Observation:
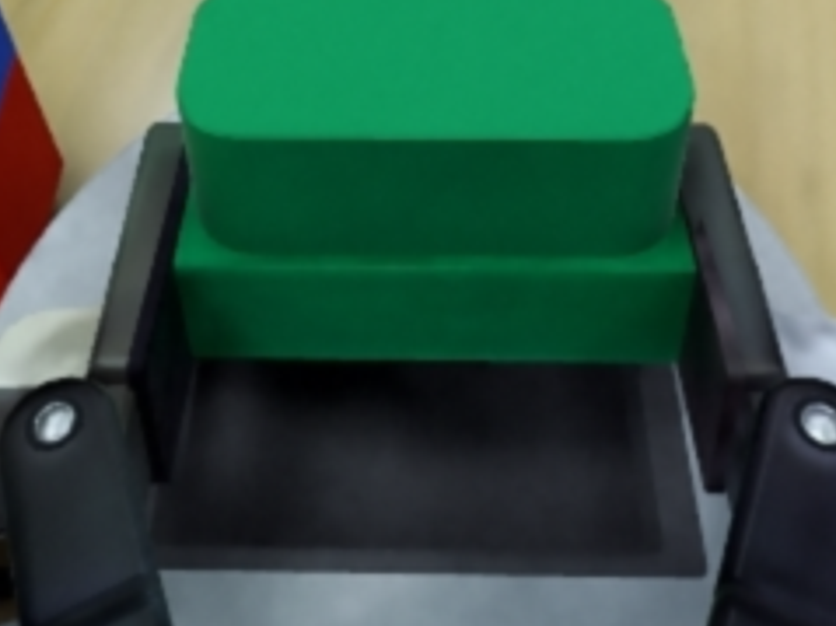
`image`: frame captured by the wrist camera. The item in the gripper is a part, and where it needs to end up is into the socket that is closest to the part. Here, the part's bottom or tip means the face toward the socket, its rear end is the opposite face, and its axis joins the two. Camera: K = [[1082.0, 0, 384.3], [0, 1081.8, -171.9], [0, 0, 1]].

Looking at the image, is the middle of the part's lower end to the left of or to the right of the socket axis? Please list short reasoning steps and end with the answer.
Bottom at [433, 254], socket at [405, 407]
Gap along the axis ≈ 15.6 mm
Pushed straight in, it lands at [433, 305]
Its miss has a component of 31.6 px right
Scale that way ≈ 6.96 px/mm
Offset = 31.6 / 6.96 = 4.5 mm
=> right

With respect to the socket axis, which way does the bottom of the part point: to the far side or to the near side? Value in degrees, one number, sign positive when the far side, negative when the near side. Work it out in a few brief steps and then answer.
If it were straight, the part would be seen about 27° from end-on
It's seen about 36° from end-on
Its rear end leans 36 - 27 = 9° to the far side, so its bottom points to the near side
=> -9

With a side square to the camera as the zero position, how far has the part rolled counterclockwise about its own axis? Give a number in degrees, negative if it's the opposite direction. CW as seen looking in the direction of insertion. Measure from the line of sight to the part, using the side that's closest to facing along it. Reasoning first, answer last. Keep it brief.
Across its bottom, its midline runs from [208, 252] to [661, 255]
Square to the camera, that would run from [208, 250] to [661, 257]
So it's rolled about 0°
=> 0

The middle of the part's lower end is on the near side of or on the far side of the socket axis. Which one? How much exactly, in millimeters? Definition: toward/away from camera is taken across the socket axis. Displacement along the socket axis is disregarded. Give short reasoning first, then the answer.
Bottom at [433, 254], socket at [405, 407]
Gap along the axis ≈ 15.6 mm
Pushed straight in, it lands at [433, 305]
Its miss has a component of 101.4 px to the far side
Scale that way ≈ 7.14 px/mm
Offset = 101.4 / 7.14 = 14.2 mm
=> far side, 14.2 mm

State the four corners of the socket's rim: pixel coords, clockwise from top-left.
[189, 287], [625, 289], [664, 553], [147, 545]

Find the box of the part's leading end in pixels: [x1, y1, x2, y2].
[188, 163, 684, 363]

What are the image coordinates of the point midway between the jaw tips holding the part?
[432, 155]

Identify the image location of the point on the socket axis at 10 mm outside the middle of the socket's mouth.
[403, 377]
